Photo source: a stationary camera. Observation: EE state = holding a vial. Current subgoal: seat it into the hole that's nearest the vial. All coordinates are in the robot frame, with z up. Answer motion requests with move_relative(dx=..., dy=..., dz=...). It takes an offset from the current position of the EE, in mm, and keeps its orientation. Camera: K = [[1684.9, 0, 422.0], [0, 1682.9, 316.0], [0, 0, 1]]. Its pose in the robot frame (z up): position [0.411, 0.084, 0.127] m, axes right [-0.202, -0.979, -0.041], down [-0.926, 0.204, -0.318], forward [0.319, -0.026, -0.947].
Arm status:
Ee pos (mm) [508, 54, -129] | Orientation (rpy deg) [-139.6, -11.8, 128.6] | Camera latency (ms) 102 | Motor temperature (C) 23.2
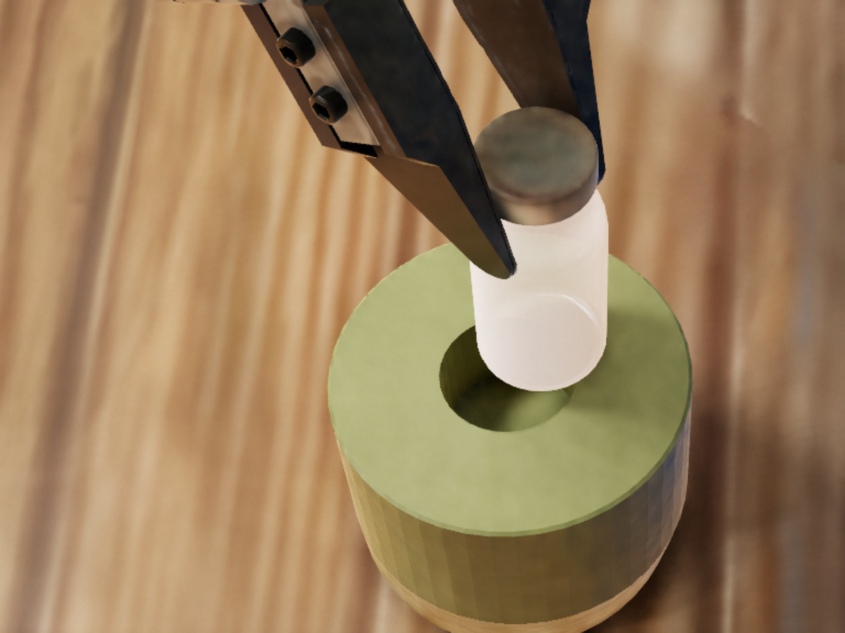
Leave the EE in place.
move_relative(dx=0, dy=0, dz=0)
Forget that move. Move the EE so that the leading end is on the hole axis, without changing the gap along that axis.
move_relative(dx=-3, dy=7, dz=1)
